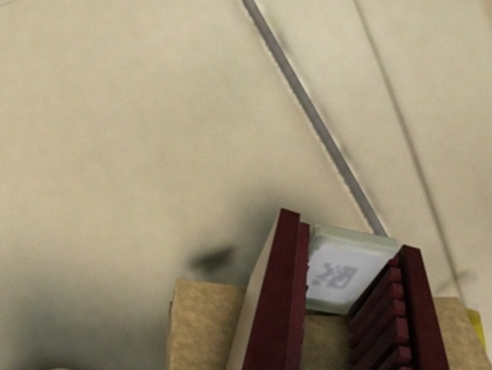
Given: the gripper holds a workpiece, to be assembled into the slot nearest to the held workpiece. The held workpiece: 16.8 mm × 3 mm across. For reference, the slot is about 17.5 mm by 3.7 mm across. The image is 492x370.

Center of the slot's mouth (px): (309, 308)
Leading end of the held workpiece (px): (311, 305)
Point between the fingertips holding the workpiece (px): (332, 269)
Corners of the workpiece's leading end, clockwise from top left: (275, 293), (345, 304), (346, 315), (274, 304)
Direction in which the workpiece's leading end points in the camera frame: [-0.36, 0.75, 0.56]
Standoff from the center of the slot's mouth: 2.1 mm
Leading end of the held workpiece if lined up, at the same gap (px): (311, 303)
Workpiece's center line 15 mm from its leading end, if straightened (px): (331, 257)
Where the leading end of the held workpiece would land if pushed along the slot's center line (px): (308, 310)
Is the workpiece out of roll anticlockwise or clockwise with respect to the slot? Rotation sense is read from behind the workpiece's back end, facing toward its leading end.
Clockwise
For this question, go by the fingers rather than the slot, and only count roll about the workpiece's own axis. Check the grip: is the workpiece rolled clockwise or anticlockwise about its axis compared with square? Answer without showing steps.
Anticlockwise
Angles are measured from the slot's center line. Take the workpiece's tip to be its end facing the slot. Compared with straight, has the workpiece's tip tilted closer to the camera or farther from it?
Farther from the camera.
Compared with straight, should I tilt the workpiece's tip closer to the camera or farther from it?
Closer to the camera.
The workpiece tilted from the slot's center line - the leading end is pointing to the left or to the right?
Left
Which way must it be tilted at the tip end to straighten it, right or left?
right
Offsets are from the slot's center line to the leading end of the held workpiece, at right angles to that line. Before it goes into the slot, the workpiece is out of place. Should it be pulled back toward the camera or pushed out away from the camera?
Pushed out
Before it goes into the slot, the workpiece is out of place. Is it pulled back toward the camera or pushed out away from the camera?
Pulled back
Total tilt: 11°
